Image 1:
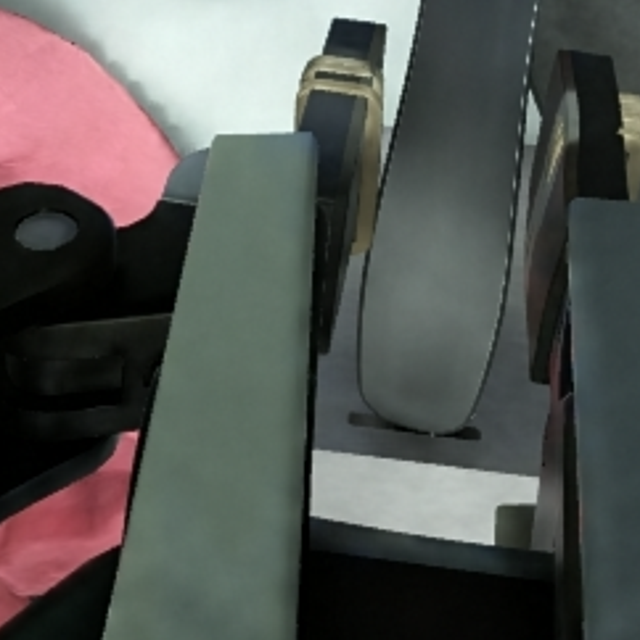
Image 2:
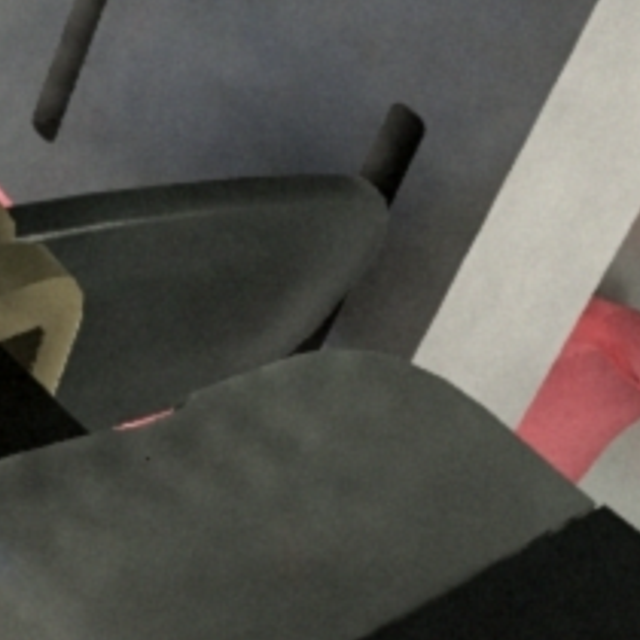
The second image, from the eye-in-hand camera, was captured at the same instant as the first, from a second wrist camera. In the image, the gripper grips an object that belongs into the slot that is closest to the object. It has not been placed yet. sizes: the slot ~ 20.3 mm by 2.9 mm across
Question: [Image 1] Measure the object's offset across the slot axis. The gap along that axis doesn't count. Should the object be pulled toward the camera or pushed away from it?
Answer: pushed
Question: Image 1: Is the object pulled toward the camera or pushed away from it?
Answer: pulled
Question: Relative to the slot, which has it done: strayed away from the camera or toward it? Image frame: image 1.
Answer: toward
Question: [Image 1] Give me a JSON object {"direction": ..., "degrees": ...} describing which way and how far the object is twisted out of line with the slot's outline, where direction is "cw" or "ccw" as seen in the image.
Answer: {"direction": "cw", "degrees": 12}
